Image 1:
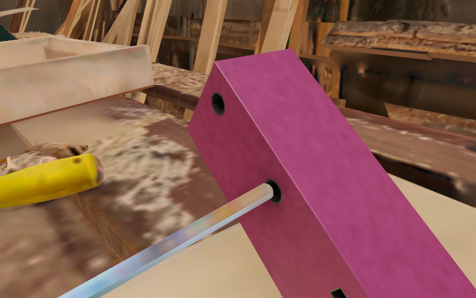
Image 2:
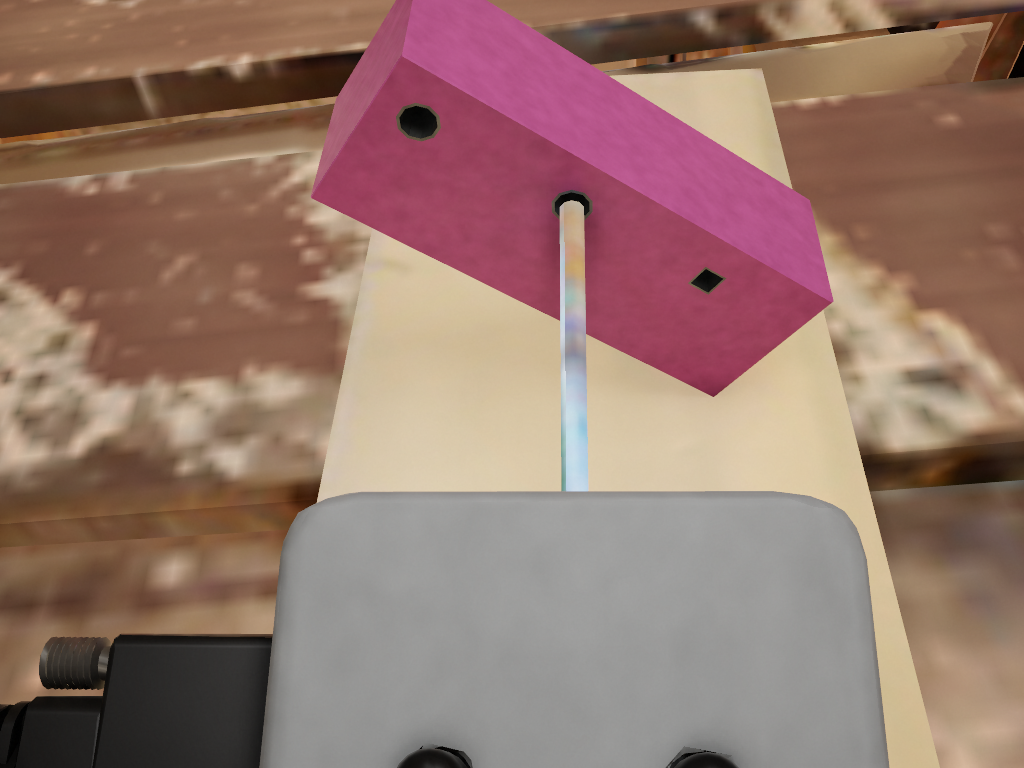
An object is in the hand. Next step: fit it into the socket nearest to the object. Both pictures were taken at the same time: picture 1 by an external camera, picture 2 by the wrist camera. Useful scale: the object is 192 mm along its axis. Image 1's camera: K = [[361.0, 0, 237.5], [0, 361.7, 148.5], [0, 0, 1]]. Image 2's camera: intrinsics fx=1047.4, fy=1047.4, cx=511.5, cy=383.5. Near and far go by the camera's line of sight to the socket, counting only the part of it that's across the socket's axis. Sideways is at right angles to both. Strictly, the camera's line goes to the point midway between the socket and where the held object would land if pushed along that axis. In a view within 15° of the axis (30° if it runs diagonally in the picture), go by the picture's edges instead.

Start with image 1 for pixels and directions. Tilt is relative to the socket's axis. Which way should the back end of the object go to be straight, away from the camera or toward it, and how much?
Toward the camera, 3.5 degrees.
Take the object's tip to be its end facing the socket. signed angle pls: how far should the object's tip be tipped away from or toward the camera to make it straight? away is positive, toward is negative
+3.5°
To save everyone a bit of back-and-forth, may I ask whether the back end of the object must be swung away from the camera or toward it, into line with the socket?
Toward
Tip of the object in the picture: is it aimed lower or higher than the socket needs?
higher
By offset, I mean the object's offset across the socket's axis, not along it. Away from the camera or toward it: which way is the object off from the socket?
toward
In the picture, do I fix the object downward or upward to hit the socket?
Fix it downward in the picture.
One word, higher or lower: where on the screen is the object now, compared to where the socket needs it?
higher
